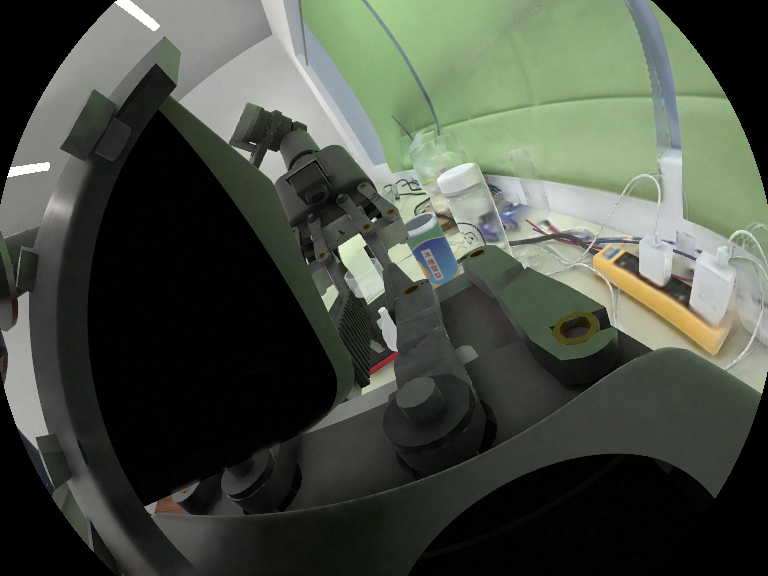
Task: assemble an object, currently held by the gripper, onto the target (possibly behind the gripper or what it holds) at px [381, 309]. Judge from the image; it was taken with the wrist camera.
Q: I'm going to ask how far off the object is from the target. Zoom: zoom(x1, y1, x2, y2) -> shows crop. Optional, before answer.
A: zoom(310, 230, 410, 330)
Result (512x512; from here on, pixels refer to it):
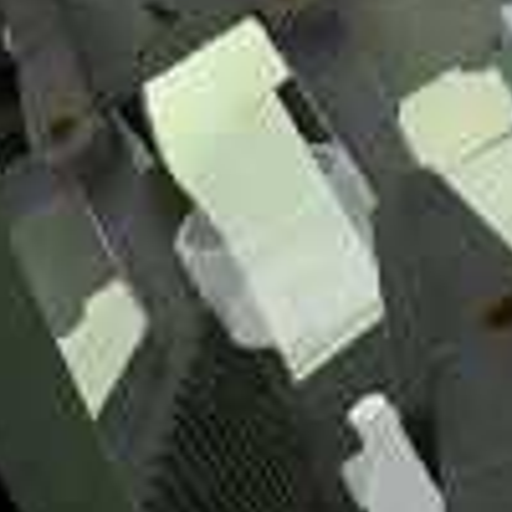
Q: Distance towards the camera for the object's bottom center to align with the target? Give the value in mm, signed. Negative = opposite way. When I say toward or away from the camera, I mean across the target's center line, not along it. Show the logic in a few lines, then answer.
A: Bottom at (336, 329), target at (367, 407)
Gap along the axis ≈ 13.4 mm
Pushed straight on, it lands at (398, 421)
Its miss has a component of 29.1 px closer to the camera
Scale that way ≈ 4.58 px/mm
Offset = 29.1 / 4.58 = 6.4 mm
So: -6.4
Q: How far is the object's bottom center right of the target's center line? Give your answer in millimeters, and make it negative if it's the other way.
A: +2.0
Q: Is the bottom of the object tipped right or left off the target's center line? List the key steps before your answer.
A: Bottom at (336, 329)
10 mm back along its center line: (291, 252)
If it were straight, that would be at (286, 255)
The difference has a component of 5.9 px right
At about 9.97 px/mm, that's 5.9 / 9.97 = 0.6 mm
Its back end leans asin(0.6 / 10) = 3° that way, so its bottom points left
So: Left
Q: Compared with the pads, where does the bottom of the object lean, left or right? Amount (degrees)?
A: 2 degrees left
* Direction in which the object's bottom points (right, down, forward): [0.43, 0.78, 0.46]
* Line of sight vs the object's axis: 63 degrees
